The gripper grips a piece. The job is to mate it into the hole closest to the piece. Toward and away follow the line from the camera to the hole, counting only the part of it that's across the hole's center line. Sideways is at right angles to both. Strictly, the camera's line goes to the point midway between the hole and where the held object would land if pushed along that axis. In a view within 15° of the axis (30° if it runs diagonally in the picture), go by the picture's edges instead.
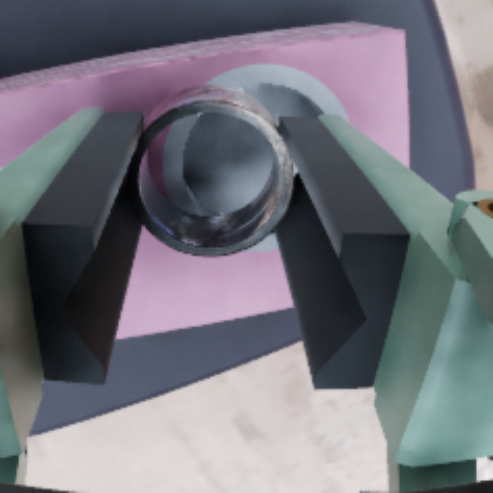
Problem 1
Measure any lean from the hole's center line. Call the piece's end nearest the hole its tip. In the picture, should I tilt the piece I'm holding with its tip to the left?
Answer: Yes
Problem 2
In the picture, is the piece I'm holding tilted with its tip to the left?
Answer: No
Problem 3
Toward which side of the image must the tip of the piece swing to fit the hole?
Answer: Left
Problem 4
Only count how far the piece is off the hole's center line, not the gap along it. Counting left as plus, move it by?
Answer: -9 mm
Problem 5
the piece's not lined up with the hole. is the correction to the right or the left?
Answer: to the right
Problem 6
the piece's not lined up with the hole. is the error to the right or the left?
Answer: to the left
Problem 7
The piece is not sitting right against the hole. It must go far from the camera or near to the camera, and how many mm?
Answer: Far from the camera, by 8 mm.
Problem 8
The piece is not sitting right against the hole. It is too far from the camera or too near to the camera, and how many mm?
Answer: Too near to the camera, by 8 mm.
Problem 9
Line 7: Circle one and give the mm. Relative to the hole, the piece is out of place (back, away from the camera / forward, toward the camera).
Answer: Forward, toward the camera, 8 mm
